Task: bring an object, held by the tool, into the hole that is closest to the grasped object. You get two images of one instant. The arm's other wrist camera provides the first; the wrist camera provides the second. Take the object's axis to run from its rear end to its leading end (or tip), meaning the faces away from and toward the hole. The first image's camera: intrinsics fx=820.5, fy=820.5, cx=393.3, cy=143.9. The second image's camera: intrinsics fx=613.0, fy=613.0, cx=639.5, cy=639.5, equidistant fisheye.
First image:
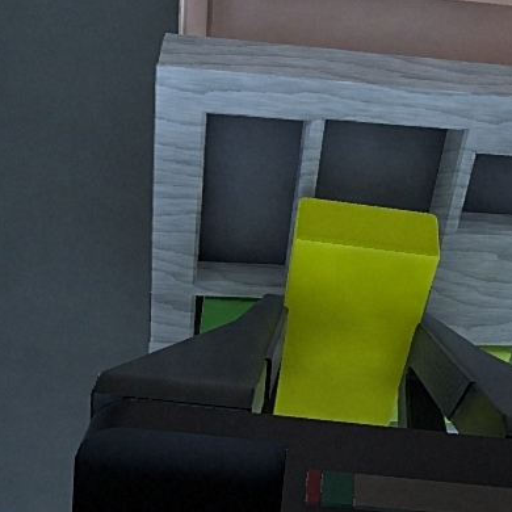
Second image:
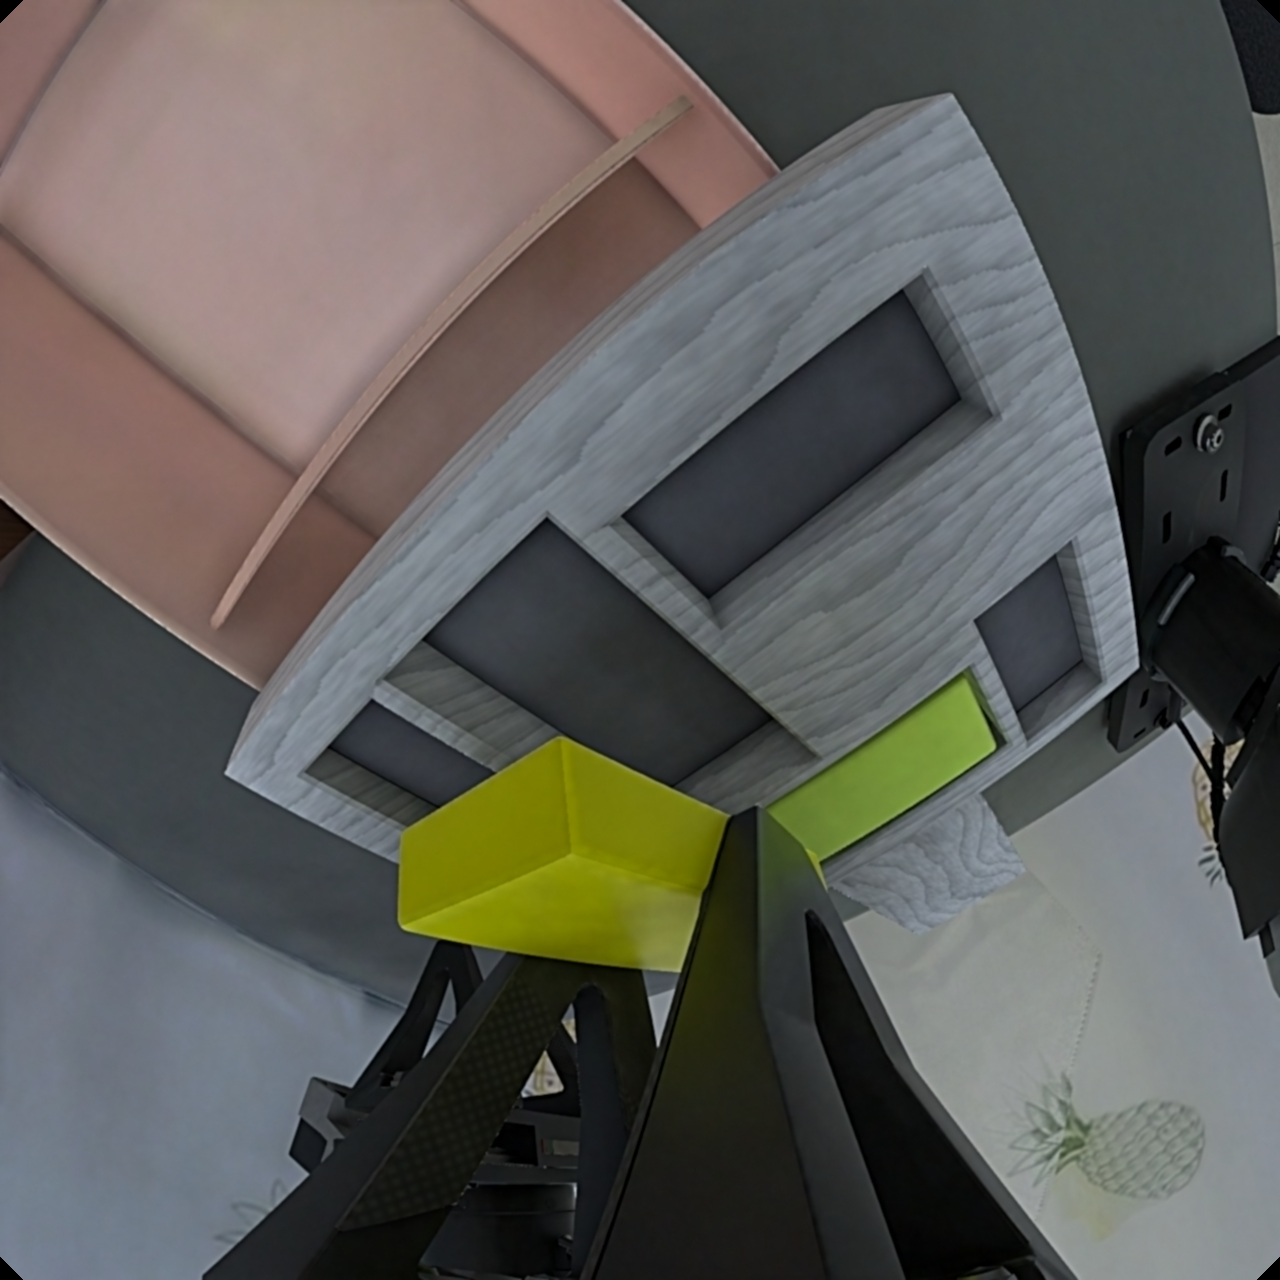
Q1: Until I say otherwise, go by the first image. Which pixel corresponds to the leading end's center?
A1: (349, 298)
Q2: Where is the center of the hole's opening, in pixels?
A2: (375, 237)
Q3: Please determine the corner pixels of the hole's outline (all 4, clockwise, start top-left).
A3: (323, 118), (467, 129), (418, 335), (293, 332)
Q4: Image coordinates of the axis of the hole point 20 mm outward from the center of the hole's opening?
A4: (386, 293)
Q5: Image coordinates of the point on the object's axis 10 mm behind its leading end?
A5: (347, 333)
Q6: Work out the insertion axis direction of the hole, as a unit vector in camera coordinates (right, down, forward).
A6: [-0.14, -0.51, 0.85]
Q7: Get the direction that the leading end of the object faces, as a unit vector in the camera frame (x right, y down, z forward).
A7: [0.00, -0.61, 0.79]
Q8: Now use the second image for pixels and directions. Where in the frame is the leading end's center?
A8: (638, 849)
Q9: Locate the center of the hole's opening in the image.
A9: (626, 729)
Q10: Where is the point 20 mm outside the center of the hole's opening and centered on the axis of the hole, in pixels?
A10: (648, 847)
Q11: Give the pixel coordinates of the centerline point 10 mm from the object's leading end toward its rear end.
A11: (650, 916)
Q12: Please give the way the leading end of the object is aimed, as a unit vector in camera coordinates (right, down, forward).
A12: [-0.15, -0.73, 0.67]
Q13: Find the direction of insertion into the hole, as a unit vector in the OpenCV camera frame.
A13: [-0.15, -0.60, 0.78]
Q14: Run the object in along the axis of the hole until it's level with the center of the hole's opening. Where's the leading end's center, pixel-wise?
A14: (625, 774)
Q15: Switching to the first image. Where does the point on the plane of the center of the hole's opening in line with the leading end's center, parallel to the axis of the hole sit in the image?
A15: (343, 260)
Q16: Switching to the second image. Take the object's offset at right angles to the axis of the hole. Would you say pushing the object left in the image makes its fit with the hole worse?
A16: Yes
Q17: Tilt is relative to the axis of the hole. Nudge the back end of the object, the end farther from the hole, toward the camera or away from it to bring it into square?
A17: Toward the camera
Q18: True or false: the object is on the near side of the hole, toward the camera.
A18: False
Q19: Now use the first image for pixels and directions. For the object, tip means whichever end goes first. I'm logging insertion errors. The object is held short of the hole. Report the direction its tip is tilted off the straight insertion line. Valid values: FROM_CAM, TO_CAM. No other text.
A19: TO_CAM
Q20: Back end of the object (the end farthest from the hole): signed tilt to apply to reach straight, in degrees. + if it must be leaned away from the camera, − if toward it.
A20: -6°
